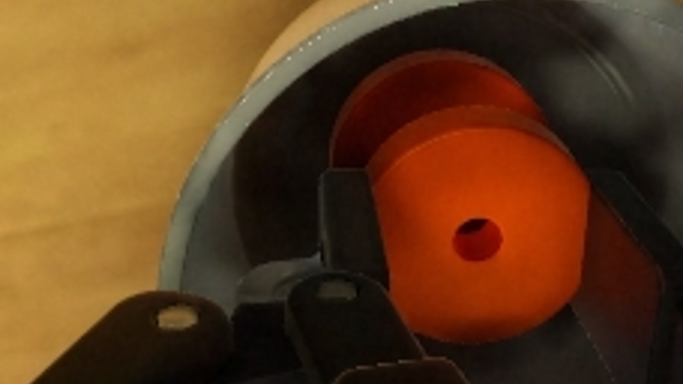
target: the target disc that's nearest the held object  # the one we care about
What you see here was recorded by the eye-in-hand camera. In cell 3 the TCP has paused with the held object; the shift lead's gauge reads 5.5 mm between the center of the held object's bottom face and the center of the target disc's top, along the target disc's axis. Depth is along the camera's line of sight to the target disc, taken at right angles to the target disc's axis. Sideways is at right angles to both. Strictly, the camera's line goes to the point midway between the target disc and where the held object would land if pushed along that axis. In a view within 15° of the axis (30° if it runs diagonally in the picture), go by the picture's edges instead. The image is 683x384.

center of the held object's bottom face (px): [466, 212]
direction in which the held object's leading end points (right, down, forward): [0.00, -0.35, 0.94]
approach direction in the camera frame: [0.02, -0.28, 0.96]

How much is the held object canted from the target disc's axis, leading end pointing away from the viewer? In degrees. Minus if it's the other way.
-4

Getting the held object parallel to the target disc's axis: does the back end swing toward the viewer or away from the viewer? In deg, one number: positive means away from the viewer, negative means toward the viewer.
-4

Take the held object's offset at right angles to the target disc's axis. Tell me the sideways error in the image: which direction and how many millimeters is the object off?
Right, 0.9 mm

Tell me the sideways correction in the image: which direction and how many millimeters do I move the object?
Left, 0.9 mm
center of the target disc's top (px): [443, 172]
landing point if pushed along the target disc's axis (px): [461, 200]
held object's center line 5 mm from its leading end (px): [472, 225]
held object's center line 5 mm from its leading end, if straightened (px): [471, 223]

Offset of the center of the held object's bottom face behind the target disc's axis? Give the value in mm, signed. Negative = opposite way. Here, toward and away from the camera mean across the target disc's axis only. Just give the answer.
5.7

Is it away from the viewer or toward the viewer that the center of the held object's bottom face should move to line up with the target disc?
toward
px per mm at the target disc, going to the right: 6.2
